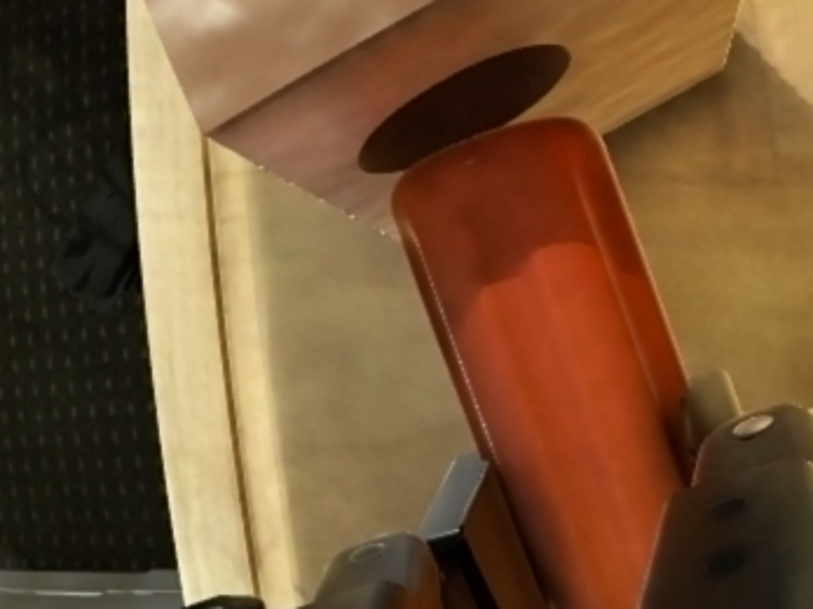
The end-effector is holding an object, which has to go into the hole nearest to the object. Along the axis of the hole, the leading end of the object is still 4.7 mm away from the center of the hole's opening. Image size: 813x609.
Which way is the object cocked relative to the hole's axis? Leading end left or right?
right

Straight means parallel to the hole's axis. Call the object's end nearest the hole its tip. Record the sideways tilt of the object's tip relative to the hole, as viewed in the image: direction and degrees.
Right, 9°

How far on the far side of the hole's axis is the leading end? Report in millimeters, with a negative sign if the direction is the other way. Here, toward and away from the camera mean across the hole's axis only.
+3

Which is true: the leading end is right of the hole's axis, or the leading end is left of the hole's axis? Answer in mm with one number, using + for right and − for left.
0

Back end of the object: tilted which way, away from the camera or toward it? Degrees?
Away from the camera, 6°

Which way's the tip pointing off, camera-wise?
Toward the camera.

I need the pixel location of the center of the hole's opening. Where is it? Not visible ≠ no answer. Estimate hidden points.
(465, 112)

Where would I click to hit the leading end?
(485, 146)

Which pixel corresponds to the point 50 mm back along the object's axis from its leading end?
(608, 491)

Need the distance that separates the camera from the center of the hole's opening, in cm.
13.8 cm

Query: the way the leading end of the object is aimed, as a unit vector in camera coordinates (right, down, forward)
[-0.33, -0.94, 0.08]

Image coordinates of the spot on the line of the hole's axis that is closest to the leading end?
(481, 141)

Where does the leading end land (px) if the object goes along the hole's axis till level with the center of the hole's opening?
(469, 117)
